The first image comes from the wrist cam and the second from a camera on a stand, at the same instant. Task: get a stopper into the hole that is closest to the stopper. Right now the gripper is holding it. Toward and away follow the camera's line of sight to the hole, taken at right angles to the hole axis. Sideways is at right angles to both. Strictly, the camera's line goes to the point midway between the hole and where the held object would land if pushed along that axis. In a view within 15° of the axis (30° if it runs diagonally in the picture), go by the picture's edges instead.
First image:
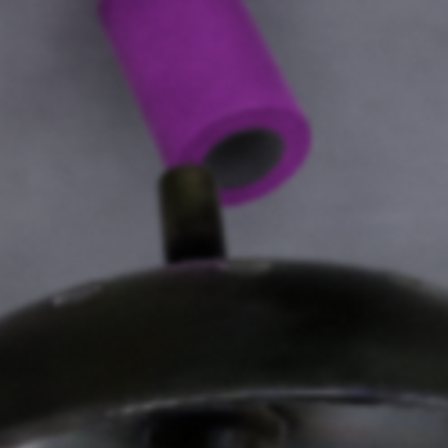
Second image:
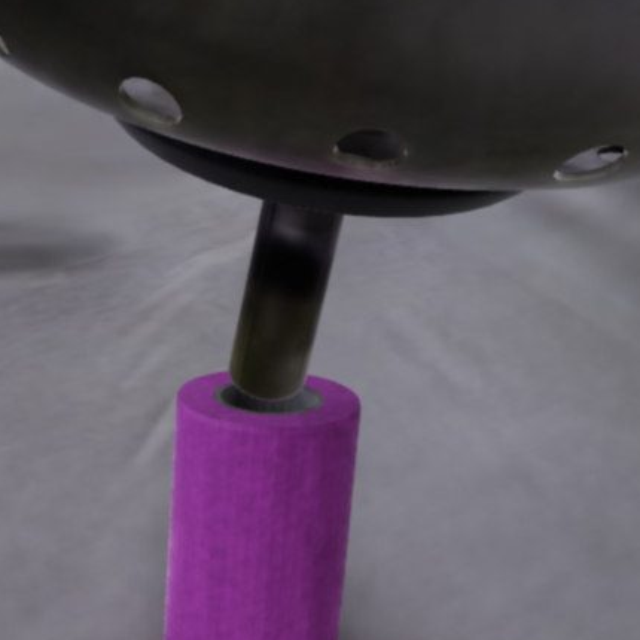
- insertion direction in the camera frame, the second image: [0.00, 0.90, 0.43]
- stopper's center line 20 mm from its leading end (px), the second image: (310, 174)
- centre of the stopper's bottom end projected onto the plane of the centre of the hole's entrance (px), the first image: (174, 150)
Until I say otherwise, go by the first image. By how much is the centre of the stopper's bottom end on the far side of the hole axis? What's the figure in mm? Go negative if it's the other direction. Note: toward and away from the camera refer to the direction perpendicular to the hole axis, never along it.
-6.7
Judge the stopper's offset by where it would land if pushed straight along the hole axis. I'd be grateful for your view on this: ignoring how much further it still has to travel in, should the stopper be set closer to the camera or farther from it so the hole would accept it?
farther
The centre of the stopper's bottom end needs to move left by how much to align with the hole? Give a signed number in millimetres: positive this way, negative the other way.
-6.6
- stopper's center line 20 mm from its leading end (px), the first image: (203, 329)
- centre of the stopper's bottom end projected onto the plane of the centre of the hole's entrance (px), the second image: (261, 430)
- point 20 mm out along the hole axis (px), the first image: (306, 294)
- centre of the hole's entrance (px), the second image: (268, 397)
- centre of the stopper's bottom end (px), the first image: (186, 176)
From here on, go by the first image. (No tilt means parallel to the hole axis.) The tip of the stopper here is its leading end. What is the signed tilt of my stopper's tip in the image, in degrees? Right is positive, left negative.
14°
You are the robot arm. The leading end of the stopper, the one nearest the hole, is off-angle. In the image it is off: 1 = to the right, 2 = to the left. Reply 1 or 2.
1
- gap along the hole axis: 4.1 mm
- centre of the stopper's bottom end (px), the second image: (264, 386)
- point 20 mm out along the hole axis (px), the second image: (284, 181)
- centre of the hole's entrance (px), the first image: (242, 158)
